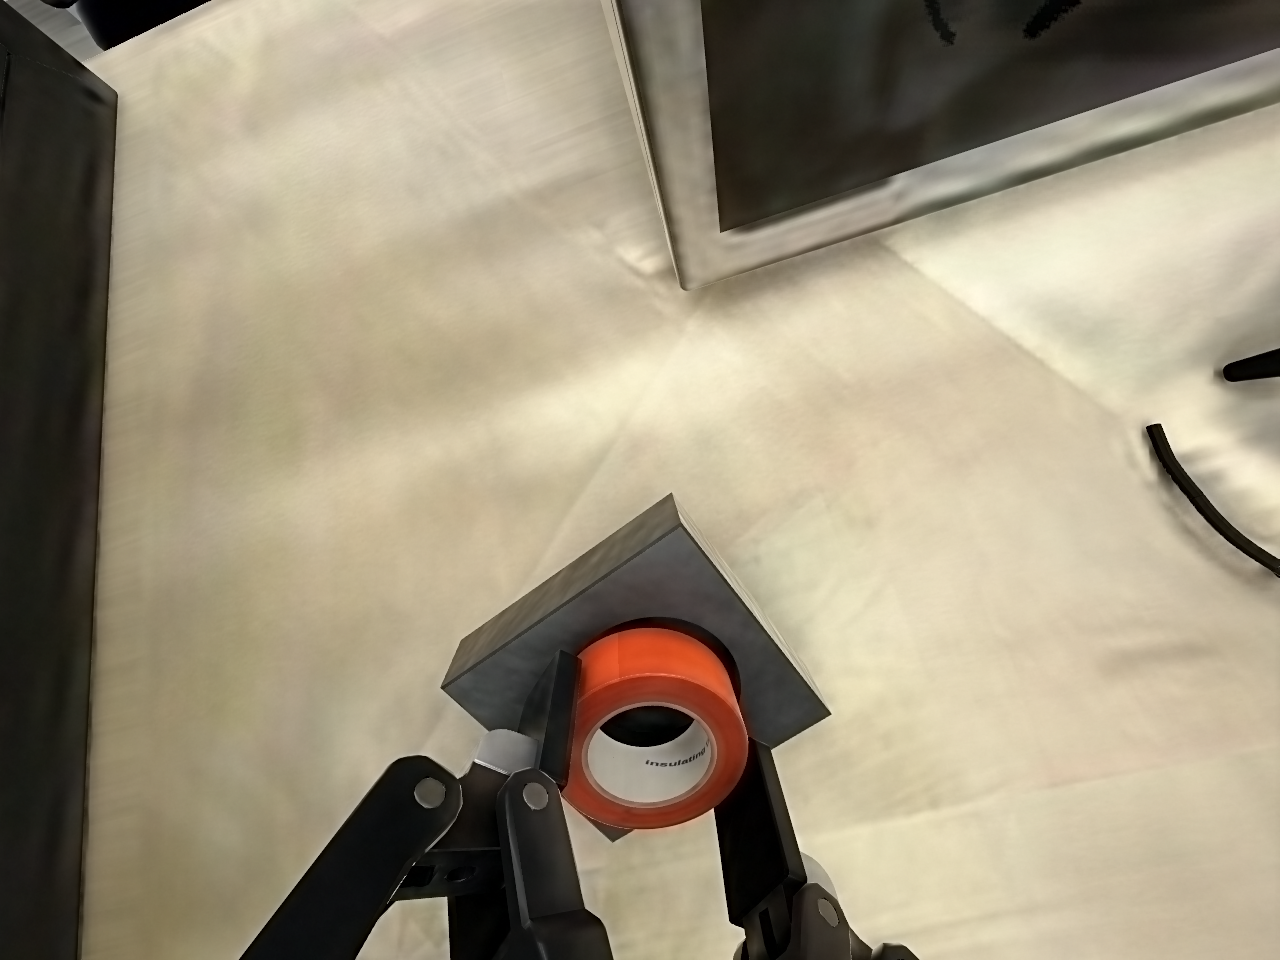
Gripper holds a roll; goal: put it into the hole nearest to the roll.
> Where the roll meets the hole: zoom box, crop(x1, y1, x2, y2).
crop(430, 510, 810, 890)
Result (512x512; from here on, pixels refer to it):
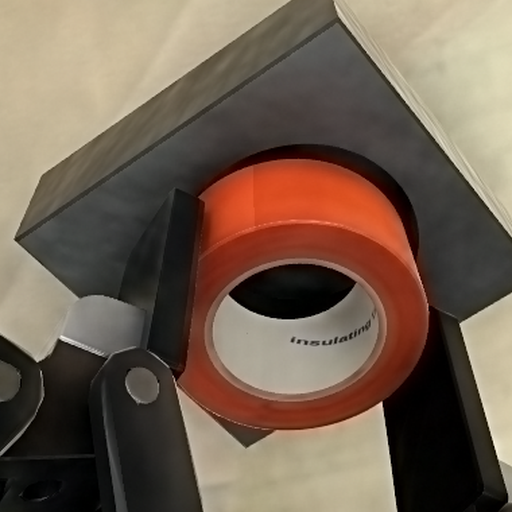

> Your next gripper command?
Shift the roll 2.9 mm to the right. Then push it straight in.

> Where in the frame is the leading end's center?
(289, 260)

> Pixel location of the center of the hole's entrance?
(301, 247)

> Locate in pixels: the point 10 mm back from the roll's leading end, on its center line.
(293, 295)

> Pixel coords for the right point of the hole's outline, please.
(420, 234)

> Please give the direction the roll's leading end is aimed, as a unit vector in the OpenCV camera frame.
[-0.06, -0.32, 0.94]

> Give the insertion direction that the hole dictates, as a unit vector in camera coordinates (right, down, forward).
[-0.05, -0.33, 0.94]

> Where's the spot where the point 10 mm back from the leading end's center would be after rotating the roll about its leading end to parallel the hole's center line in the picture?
(292, 295)

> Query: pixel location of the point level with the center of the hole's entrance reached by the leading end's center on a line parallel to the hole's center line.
(288, 247)
